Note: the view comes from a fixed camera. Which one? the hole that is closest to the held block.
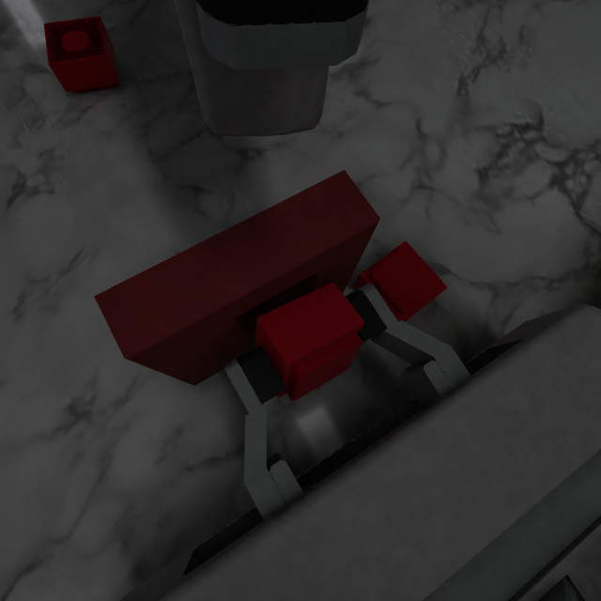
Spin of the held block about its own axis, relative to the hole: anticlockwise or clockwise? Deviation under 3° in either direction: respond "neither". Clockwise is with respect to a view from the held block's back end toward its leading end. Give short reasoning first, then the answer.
Across its leading end, its midline runs from (254,339) to (325,304)
Matched to the hole, that would run from (255,343) to (326,300)
So it's rolled about 13° clockwise
Answer: clockwise

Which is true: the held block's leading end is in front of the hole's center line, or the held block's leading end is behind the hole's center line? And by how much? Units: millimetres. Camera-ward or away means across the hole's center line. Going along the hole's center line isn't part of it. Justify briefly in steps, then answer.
Leading end at (291,321), hole at (278,307)
Gap along the axis ≈ 7.0 mm
Pushed straight in, it lands at (281,306)
Its miss has a component of 0.8 px away from the viewer
Scale that way ≈ 0.63 px/mm
Offset = 0.8 / 0.63 = 1.3 mm
Answer: behind, 1.3 mm

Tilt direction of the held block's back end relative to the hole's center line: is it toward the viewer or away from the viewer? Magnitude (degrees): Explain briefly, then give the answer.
If it were straight, the held block would be seen about 79° from end-on
It's seen about 68° from end-on
Its back end leans 79 - 68 = 11° toward the viewer, so its leading end points away from the viewer
Answer: toward, 11°

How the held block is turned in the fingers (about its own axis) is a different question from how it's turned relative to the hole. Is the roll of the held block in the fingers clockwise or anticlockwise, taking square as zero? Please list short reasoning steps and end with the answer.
Across its leading end, its midline runs from (254,339) to (325,304)
Square in the fingers, that would run from (254,342) to (326,301)
So it's rolled about 10° clockwise
Answer: clockwise

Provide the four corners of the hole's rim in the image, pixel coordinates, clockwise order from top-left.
(235,317), (318,271), (311,299), (244,337)

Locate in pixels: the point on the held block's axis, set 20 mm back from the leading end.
(320,364)

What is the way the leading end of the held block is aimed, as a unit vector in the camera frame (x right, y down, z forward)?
[-0.54, -0.74, 0.40]

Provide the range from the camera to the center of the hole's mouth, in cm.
14.5 cm
